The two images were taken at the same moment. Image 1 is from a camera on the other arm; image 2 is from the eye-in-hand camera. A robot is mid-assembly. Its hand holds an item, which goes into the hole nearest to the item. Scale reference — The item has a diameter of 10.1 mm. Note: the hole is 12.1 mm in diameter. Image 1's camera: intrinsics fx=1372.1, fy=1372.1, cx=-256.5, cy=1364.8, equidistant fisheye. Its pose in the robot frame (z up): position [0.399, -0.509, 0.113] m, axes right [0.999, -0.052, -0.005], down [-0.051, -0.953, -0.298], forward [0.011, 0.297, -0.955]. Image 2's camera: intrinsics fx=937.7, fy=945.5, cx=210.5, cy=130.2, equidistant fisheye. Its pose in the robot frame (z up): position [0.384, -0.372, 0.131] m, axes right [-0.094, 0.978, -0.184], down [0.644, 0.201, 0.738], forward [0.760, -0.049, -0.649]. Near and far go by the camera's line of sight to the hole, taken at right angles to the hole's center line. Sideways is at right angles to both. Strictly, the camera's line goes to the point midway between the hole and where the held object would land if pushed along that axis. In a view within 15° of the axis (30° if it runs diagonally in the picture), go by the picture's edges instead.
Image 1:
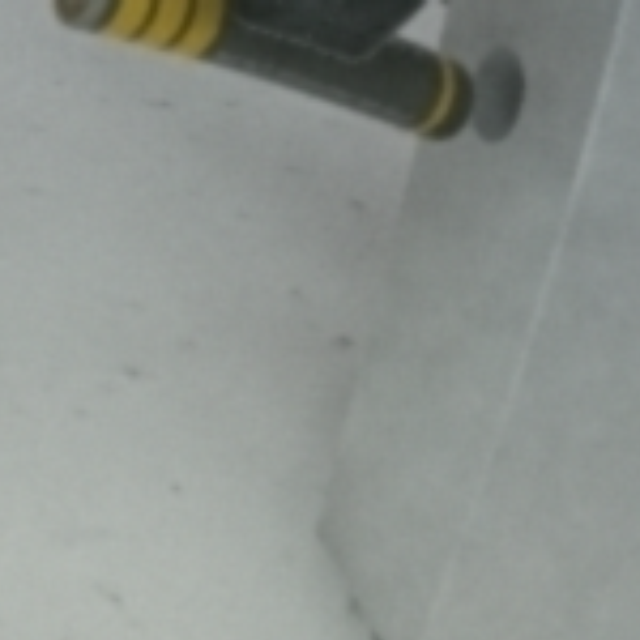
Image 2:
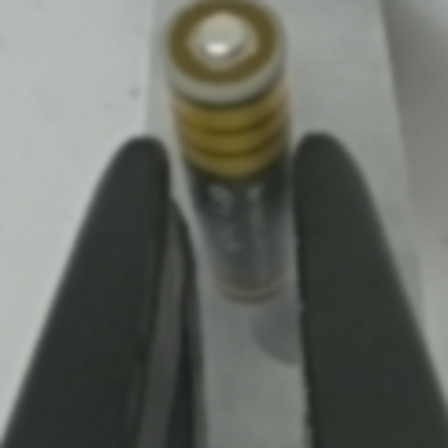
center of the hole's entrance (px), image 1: (496, 94)
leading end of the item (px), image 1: (449, 102)
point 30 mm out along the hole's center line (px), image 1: (231, 27)
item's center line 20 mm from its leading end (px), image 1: (290, 42)
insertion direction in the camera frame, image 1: [1.00, -0.01, 0.00]
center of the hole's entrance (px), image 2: (296, 322)
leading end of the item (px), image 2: (251, 268)
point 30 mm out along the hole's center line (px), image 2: (361, 175)
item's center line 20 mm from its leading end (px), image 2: (240, 183)
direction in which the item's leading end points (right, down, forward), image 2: [0.09, 0.53, 0.84]
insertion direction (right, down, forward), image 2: [-0.14, 0.63, 0.76]
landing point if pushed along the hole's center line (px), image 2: (239, 304)
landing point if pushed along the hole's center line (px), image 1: (522, 125)

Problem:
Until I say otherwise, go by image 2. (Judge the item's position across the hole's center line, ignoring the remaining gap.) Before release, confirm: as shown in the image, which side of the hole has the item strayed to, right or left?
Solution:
Left

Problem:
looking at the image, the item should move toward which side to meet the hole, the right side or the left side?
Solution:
the right side

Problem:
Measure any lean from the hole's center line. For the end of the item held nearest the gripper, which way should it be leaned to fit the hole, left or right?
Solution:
right

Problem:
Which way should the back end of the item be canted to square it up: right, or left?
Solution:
It should be canted right.

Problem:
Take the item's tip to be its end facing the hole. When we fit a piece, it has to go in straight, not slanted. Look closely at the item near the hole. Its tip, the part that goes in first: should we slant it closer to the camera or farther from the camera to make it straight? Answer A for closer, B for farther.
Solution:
A

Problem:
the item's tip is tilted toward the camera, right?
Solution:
no
